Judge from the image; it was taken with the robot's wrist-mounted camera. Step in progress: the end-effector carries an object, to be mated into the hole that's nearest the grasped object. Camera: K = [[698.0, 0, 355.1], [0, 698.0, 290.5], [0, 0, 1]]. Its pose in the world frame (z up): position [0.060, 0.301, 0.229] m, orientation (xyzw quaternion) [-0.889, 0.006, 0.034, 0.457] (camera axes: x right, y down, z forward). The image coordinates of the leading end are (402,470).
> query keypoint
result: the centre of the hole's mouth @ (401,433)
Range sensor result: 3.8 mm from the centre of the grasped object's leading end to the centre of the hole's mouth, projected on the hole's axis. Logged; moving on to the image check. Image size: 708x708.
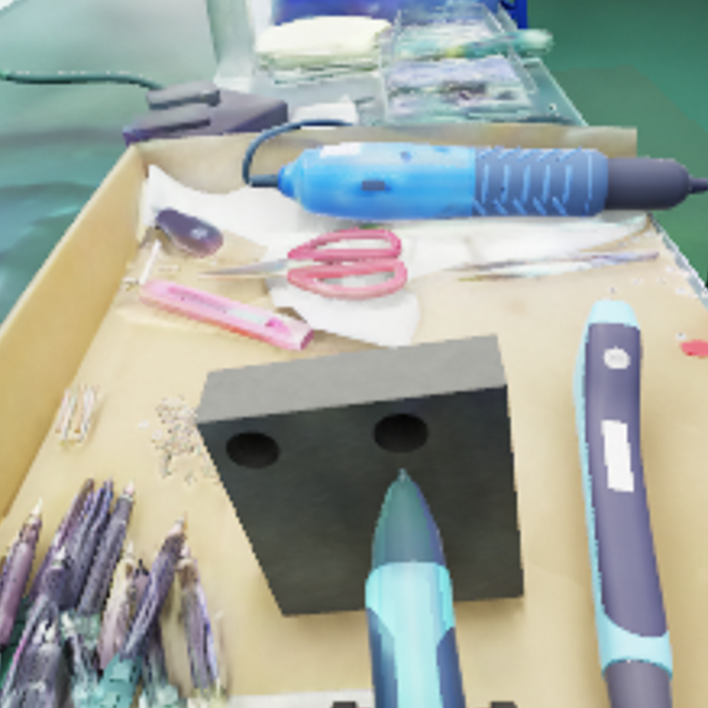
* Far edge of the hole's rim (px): (401,452)
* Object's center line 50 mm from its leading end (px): (410,668)
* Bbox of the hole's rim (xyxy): [372, 413, 429, 452]
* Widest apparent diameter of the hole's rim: 56 px
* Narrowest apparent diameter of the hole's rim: 39 px
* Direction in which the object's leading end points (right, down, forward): [0.02, -0.64, 0.77]
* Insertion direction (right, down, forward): [0.02, -0.58, 0.81]
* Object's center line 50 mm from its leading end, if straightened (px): (410,660)

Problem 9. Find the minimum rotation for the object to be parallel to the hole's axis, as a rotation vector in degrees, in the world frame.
[-4, 0, 0]

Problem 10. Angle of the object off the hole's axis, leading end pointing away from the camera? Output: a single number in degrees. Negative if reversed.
-4

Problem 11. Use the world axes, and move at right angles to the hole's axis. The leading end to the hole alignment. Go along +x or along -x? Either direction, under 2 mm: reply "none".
none

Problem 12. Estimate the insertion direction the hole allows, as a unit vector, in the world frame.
[0.00, 1.00, 0.00]

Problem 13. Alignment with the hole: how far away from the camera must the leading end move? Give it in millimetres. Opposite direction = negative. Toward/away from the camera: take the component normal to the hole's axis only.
-9.9

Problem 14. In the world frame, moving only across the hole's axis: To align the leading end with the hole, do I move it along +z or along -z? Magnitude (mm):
+z, 9.9 mm

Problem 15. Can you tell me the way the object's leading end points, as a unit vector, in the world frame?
[0.00, 1.00, 0.07]
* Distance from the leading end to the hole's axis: 9.9 mm
